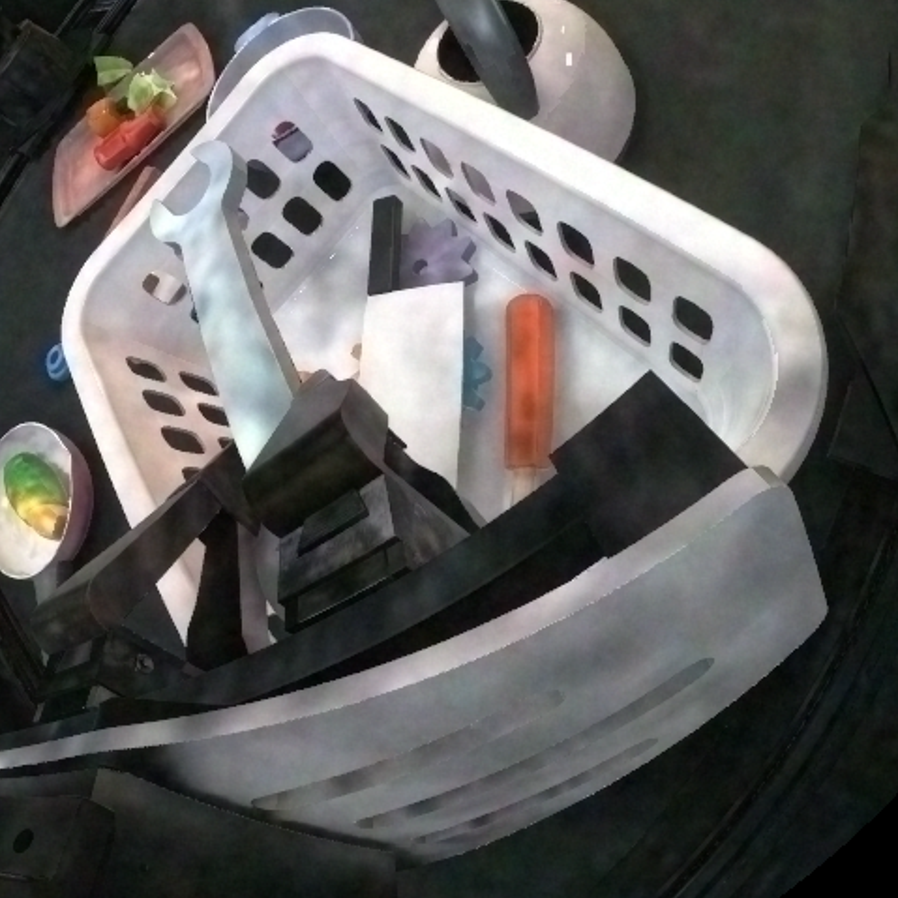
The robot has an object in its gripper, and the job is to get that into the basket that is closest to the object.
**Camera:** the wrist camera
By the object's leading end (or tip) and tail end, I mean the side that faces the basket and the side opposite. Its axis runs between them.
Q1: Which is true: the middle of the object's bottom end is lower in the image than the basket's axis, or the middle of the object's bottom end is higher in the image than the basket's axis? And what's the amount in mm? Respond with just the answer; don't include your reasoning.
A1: Lower, 8.0 mm
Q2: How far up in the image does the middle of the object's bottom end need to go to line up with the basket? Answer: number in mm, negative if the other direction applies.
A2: +8.0
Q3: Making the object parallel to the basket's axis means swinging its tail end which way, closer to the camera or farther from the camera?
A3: Closer
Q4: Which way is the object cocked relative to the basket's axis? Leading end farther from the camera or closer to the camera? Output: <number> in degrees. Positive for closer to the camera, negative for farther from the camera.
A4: +4
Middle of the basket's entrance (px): [312, 334]
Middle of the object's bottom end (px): [258, 331]
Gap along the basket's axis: 24.0 mm
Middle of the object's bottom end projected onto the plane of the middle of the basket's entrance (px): [302, 355]
